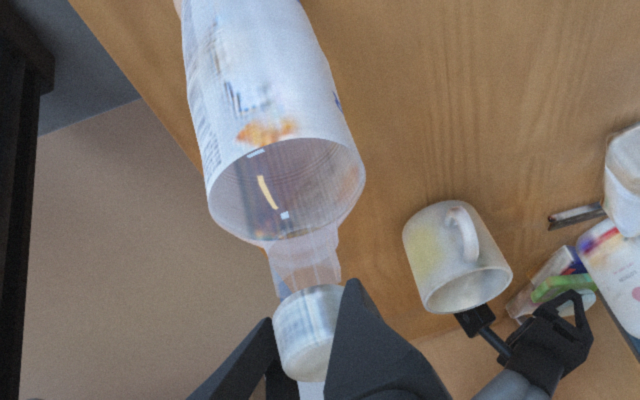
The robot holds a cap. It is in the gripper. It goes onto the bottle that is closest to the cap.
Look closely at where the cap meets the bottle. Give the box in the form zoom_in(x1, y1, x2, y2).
zoom_in(200, 220, 380, 400)
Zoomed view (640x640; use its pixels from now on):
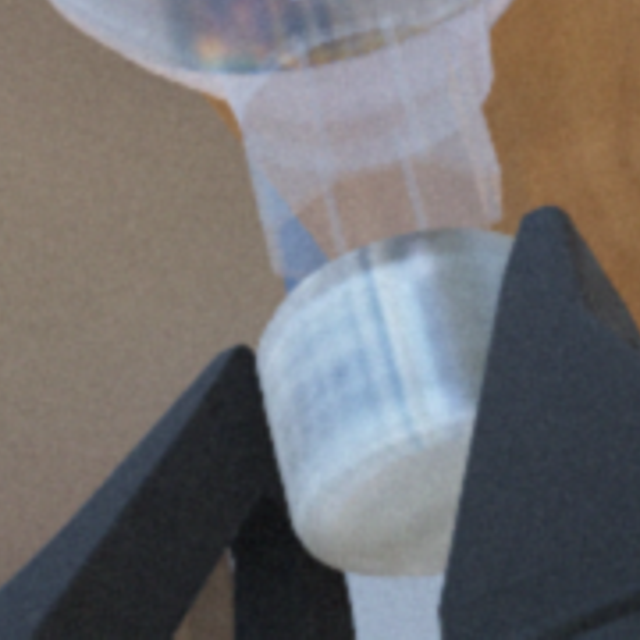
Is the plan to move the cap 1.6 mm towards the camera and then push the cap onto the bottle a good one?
No. Swing the cap's back end 6.8° away from the camera, pivoting on its leading end. Then make that move, and push it straight on.
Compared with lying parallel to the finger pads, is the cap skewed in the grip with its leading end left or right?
left
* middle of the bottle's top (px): (385, 224)
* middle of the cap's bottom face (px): (411, 313)
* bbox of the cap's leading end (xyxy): [265, 222, 553, 396]
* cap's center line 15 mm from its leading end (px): (449, 457)
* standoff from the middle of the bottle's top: 8.7 mm
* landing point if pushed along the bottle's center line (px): (389, 231)
